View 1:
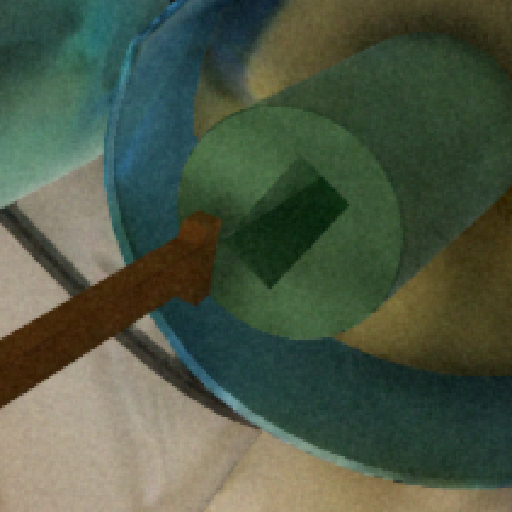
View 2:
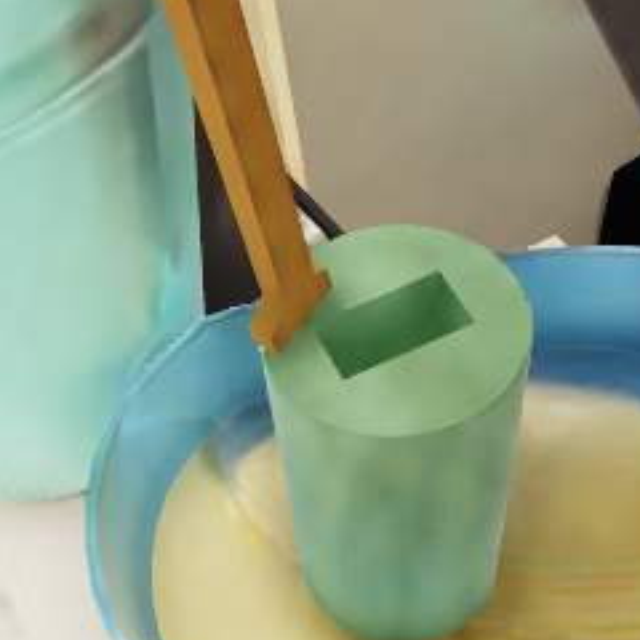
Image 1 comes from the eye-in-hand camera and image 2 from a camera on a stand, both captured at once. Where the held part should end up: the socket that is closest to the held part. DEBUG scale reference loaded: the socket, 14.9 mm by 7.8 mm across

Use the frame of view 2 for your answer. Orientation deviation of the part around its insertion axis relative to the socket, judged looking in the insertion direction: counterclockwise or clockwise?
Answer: counterclockwise

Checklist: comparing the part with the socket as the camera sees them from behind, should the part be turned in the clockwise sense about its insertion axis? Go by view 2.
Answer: Yes

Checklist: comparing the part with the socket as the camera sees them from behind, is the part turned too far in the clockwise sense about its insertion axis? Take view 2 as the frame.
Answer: No

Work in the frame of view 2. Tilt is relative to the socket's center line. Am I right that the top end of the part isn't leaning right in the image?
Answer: Yes

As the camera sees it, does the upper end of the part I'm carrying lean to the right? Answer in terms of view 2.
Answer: No

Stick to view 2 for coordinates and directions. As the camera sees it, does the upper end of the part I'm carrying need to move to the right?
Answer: Yes

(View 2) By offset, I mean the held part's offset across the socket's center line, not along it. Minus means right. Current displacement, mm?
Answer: 9.9 mm

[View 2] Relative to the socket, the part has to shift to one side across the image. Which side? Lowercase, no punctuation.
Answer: right

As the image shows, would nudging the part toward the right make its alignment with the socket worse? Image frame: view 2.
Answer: No
